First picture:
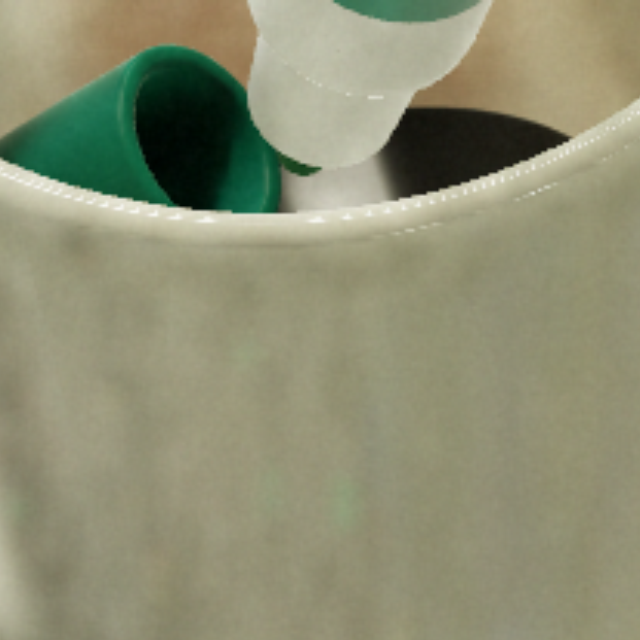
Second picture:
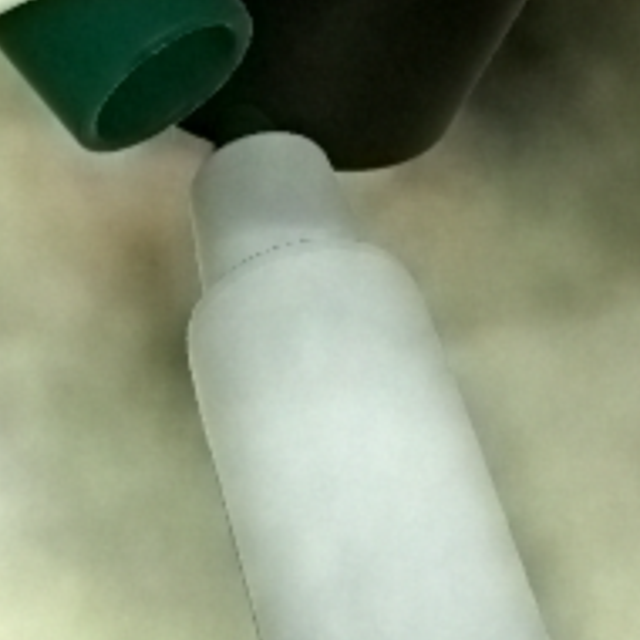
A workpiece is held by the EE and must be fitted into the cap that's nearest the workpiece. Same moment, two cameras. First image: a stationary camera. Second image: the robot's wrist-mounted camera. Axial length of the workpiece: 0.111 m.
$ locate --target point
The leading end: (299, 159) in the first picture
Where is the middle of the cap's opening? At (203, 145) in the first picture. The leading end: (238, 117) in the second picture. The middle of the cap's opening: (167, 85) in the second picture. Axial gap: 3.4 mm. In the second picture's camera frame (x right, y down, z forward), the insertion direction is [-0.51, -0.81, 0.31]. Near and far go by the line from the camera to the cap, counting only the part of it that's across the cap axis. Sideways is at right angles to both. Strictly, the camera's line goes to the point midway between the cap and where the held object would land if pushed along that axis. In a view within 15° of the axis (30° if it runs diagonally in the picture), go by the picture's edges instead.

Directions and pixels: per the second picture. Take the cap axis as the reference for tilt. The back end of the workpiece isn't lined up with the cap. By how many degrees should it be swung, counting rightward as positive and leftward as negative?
+13.1°

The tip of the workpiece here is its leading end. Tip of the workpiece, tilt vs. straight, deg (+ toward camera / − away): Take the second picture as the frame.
-24.9°

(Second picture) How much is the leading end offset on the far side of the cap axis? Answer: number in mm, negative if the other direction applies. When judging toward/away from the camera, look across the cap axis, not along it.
6

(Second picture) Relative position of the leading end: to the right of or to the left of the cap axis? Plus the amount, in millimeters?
right, 3 mm

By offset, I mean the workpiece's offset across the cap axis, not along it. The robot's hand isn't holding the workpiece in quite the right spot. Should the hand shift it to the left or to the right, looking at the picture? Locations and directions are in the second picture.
It should shift it to the left.

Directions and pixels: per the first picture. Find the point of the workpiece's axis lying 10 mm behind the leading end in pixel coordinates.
(328, 85)

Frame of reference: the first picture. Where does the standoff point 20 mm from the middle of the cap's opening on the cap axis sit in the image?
(379, 29)

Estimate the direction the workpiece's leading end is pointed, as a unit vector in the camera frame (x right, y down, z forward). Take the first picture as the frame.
[-0.22, 0.49, 0.84]

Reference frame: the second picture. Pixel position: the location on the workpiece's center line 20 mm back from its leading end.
(296, 306)

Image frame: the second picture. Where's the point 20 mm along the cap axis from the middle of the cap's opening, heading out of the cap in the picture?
(311, 289)

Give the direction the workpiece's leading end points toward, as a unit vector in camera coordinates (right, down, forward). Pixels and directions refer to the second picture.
[-0.14, -0.77, 0.62]

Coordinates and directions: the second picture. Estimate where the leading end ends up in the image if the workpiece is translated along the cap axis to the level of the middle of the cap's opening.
(214, 84)

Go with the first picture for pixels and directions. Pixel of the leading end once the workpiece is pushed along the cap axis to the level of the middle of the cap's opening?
(270, 178)
